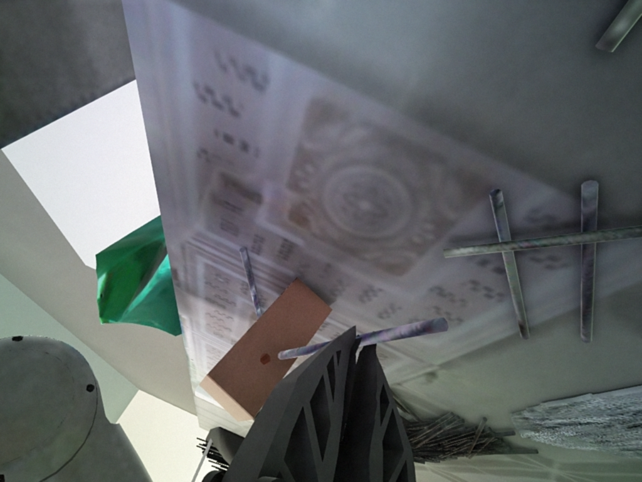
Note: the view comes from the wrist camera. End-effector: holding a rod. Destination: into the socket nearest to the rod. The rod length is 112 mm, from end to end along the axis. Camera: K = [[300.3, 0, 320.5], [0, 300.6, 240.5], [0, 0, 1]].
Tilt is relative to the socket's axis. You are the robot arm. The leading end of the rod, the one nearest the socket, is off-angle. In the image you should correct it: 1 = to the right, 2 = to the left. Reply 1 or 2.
1
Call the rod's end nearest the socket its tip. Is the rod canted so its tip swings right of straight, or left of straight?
Left
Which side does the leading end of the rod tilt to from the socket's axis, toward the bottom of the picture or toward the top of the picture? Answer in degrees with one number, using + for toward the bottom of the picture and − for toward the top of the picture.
-5
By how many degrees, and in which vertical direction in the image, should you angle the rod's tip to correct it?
5° down
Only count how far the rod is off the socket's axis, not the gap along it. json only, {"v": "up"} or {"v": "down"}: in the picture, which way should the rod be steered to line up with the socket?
{"v": "up"}
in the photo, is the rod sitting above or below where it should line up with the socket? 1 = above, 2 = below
2
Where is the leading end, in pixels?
(281, 355)
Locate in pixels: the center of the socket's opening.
(265, 358)
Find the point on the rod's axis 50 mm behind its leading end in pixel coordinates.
(330, 346)
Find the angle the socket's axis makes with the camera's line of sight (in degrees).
18 degrees
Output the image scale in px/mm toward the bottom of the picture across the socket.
1.6
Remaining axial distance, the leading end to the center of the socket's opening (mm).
21.5 mm
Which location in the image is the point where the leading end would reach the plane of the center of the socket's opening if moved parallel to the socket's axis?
(271, 362)
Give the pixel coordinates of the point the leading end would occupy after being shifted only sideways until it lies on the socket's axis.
(274, 352)
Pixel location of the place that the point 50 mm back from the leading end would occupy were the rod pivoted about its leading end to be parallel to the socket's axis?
(314, 334)
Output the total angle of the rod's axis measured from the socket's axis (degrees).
12 degrees
